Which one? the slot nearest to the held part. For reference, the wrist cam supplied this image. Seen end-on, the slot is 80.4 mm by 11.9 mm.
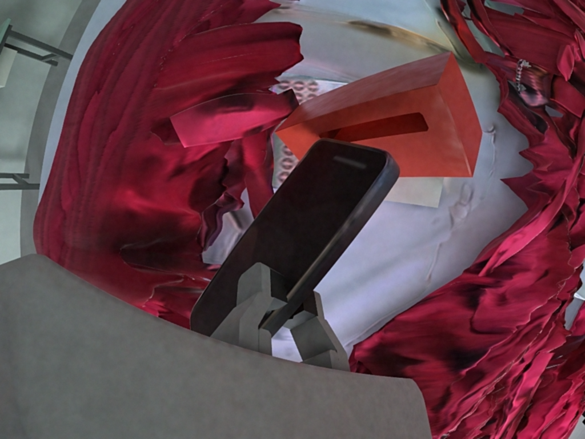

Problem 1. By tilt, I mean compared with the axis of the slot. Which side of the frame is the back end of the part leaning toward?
Left
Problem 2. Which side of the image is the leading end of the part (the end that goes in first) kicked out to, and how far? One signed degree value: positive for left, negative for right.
-2°
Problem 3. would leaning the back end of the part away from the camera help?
no
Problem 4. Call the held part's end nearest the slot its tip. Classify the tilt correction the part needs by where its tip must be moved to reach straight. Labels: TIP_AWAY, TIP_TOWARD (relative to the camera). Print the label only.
TIP_AWAY
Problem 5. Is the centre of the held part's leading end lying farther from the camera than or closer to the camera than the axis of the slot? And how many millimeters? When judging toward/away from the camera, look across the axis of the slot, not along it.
closer, 0.2 mm
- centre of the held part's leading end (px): (355, 146)
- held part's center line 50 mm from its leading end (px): (301, 217)
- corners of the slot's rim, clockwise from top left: (317, 133), (420, 111), (430, 130), (326, 146)
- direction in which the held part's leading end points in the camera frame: [0.60, -0.79, -0.07]
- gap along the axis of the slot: 14.4 mm
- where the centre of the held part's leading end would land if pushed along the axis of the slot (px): (365, 131)
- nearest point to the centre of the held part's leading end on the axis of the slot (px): (354, 146)
